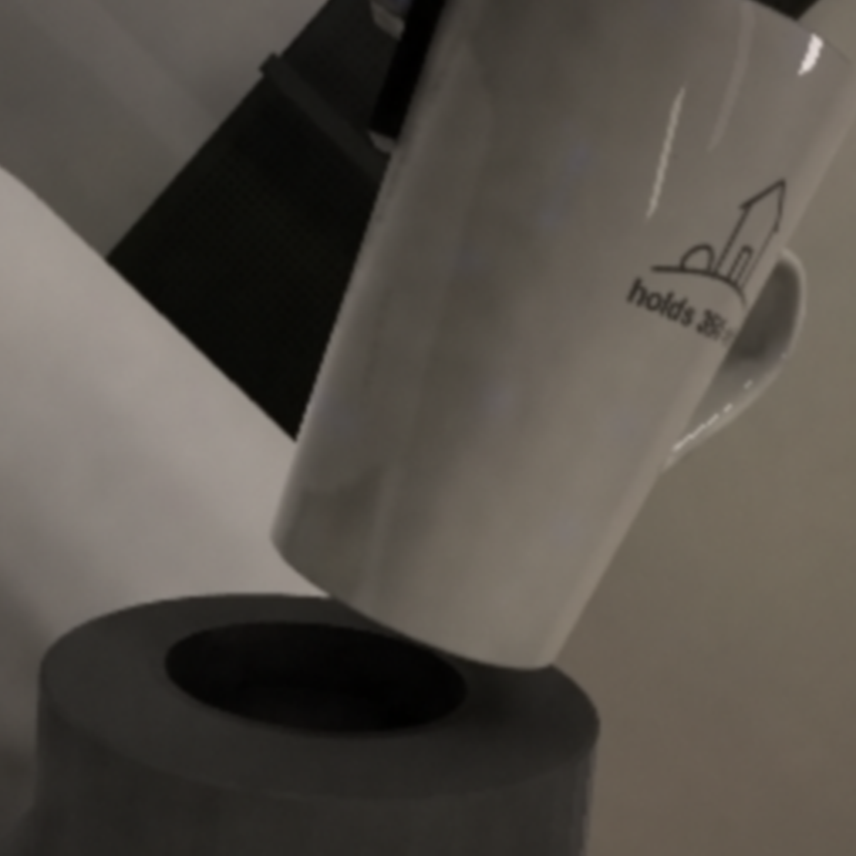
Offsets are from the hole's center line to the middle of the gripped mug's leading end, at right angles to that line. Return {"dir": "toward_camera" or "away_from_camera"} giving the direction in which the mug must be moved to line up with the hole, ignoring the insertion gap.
{"dir": "away_from_camera"}
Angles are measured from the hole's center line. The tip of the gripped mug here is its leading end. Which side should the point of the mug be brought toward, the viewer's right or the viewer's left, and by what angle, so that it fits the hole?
The viewer's right, 18°
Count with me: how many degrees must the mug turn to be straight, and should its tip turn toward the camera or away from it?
3 degrees, toward the camera.
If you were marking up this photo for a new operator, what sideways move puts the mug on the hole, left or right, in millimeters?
Left, 20.7 mm
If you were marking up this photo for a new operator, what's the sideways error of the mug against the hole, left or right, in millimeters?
Right, 20.7 mm
